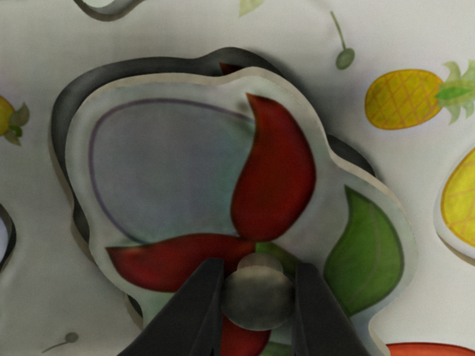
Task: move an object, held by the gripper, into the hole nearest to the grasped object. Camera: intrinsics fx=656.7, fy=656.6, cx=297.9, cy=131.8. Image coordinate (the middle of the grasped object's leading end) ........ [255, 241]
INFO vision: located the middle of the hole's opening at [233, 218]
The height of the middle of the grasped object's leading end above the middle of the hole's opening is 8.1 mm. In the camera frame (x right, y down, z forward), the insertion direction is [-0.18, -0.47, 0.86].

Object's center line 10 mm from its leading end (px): [252, 277]
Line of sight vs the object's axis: 36.7 degrees
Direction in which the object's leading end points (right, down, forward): [0.00, -0.45, 0.89]
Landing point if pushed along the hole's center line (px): [250, 215]
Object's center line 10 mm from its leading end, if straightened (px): [262, 278]

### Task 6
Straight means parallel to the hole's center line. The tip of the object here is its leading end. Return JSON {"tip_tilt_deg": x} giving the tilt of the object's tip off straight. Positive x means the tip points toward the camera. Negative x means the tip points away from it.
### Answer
{"tip_tilt_deg": -2.9}

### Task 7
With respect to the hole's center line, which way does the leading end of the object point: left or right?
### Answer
Right

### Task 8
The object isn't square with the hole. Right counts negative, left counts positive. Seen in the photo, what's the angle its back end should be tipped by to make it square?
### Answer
-10.0°
